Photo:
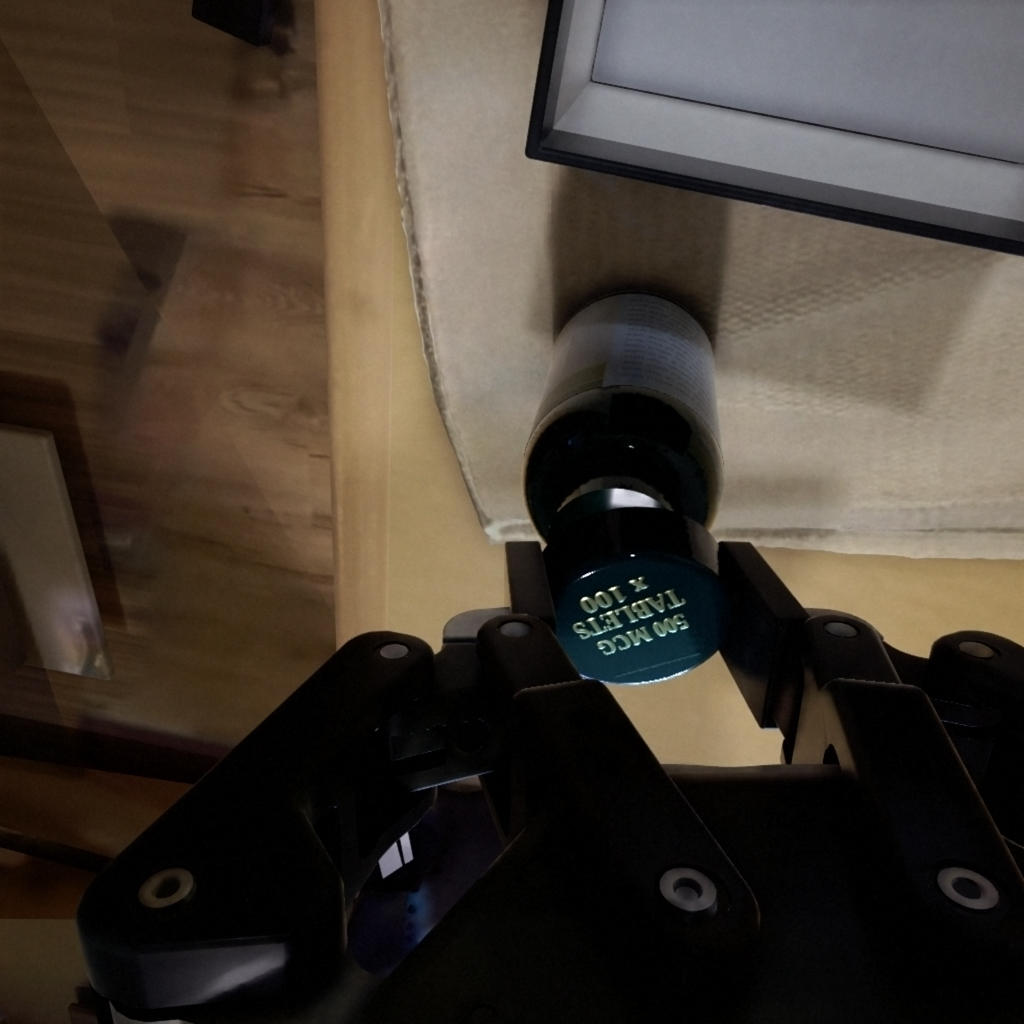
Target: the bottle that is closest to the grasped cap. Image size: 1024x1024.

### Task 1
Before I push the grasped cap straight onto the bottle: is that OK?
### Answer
Not yet. Tilt the grasped cap's rear end 8 degrees left and 7 degrees toward the camera, pivoting on its leading end. Shift the grasped cap 3.3 mm left. Then guide it straight on.

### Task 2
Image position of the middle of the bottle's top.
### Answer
x=615, y=546

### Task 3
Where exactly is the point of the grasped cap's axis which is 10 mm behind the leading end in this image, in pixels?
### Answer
x=633, y=611

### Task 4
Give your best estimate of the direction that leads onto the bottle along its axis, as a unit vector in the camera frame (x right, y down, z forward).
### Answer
[0.16, -0.55, 0.82]

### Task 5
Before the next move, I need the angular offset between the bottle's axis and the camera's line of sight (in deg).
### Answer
36 degrees

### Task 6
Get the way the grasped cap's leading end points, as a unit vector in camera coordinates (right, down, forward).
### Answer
[0.01, -0.65, 0.76]

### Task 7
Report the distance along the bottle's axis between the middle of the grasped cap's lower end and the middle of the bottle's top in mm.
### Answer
10.3 mm

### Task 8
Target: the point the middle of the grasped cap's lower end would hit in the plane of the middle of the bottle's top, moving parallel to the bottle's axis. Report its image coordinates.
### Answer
x=630, y=547
